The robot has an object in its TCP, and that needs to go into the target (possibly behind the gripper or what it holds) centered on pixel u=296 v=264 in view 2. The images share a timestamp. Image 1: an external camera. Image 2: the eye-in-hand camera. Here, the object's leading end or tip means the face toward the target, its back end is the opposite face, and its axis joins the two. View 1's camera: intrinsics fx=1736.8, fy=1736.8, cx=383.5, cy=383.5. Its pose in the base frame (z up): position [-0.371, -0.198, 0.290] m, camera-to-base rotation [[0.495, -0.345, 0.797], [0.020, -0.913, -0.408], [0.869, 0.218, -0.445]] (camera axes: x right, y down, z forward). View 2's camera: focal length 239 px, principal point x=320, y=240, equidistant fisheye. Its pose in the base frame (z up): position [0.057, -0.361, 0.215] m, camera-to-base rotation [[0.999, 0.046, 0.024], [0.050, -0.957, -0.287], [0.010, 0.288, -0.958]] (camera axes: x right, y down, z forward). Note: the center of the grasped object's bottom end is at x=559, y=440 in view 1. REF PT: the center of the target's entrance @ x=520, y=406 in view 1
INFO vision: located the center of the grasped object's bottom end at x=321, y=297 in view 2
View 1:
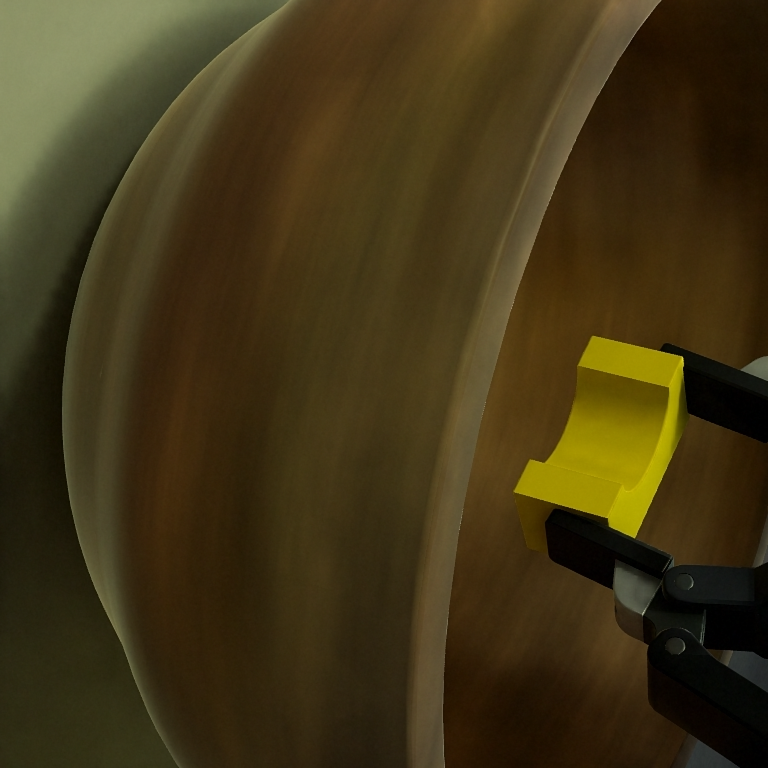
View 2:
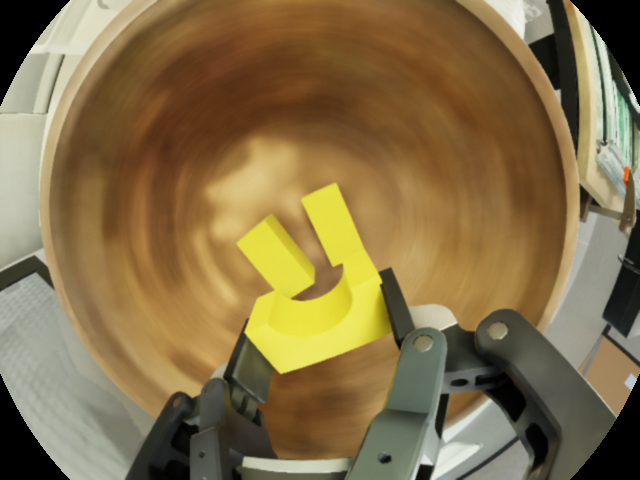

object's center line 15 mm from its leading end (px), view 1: x=606, y=453
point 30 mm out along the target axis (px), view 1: x=616, y=430
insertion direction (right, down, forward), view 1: [-0.87, -0.22, 0.44]
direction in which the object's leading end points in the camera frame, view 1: [-0.88, -0.23, 0.42]
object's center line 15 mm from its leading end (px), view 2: x=322, y=314
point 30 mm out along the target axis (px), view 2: x=290, y=293
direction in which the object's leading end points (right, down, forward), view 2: [-0.03, -0.31, 0.95]
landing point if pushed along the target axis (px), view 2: x=321, y=290
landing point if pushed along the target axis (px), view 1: x=537, y=435
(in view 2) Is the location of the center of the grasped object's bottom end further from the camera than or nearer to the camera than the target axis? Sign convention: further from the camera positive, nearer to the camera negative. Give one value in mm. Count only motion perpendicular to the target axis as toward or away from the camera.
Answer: 14.2
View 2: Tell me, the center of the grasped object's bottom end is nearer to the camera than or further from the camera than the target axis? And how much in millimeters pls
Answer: 14.2 mm further
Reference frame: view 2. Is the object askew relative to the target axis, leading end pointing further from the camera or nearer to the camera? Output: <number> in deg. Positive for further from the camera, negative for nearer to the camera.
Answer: -1
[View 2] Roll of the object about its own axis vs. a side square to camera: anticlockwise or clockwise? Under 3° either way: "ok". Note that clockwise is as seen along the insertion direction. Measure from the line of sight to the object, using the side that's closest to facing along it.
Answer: anticlockwise
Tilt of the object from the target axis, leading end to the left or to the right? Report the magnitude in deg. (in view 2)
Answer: 1° left
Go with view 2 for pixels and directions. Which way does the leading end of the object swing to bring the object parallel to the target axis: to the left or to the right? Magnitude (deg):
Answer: 1° right
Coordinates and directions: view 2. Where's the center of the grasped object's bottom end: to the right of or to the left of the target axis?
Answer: right
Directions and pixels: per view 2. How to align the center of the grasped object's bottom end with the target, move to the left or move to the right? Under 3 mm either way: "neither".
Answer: left
